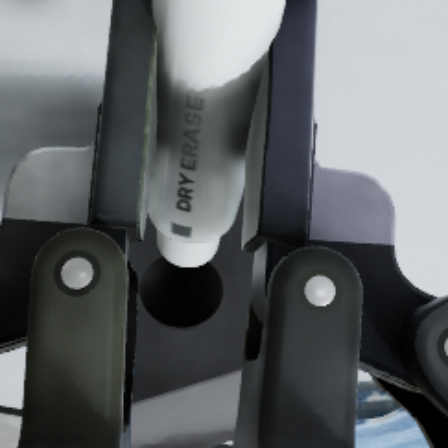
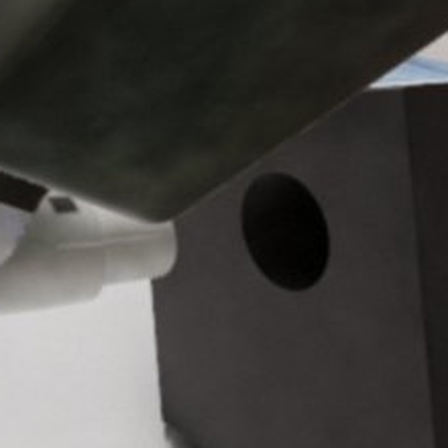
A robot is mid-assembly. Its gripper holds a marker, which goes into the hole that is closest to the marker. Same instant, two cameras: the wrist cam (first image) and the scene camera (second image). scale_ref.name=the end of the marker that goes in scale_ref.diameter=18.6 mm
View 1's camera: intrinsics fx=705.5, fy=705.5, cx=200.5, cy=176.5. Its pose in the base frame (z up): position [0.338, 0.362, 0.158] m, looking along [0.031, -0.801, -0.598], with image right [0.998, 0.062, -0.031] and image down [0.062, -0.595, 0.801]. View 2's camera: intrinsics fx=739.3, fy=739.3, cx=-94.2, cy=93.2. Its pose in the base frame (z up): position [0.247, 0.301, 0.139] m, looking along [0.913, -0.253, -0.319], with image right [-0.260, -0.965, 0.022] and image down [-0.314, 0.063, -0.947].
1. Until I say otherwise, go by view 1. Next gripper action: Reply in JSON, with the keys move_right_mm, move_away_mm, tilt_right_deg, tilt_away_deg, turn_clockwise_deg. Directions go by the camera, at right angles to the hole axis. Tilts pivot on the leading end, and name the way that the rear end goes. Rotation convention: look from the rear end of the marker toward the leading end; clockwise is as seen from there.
{"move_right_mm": -0.5, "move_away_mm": 1.9, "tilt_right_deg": -1, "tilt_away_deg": 0, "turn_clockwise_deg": 0}
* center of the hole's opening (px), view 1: (181, 288)
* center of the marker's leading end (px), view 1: (187, 242)
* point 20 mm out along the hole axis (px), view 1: (185, 246)
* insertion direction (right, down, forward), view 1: [-0.06, 0.60, 0.80]
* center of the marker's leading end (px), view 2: (156, 235)
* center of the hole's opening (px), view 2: (282, 230)
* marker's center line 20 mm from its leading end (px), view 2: (44, 248)
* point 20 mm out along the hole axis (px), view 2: (182, 243)
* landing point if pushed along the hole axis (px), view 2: (282, 219)
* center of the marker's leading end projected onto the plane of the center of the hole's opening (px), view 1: (182, 295)
